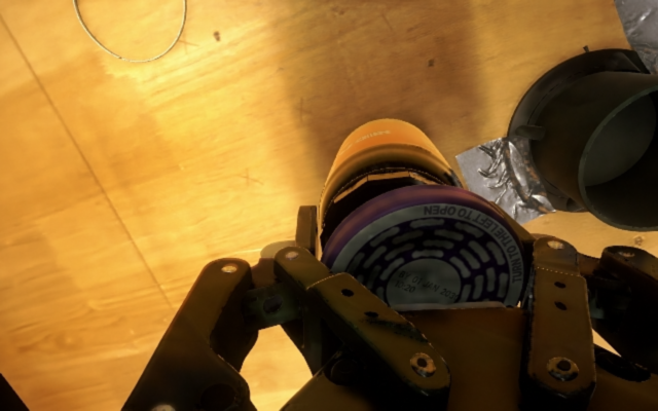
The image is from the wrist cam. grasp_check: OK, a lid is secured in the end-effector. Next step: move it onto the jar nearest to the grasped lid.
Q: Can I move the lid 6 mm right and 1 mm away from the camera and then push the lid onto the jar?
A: Not yet. That move goes the wrong way. Tilt the lid's tail end 7 deg left and 6 deg toward the camera, pivoting on its leading end. Move the lid 6 mm left and 1 mm away from the camera. Then guide it straight on.
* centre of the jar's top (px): (395, 248)
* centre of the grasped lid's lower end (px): (417, 275)
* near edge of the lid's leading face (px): (406, 185)
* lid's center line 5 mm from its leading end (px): (421, 284)
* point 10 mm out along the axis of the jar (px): (396, 260)
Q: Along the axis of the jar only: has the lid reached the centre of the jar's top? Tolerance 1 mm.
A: no
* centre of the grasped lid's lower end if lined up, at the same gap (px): (398, 279)
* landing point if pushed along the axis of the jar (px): (411, 245)
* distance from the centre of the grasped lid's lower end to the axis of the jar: 6 mm
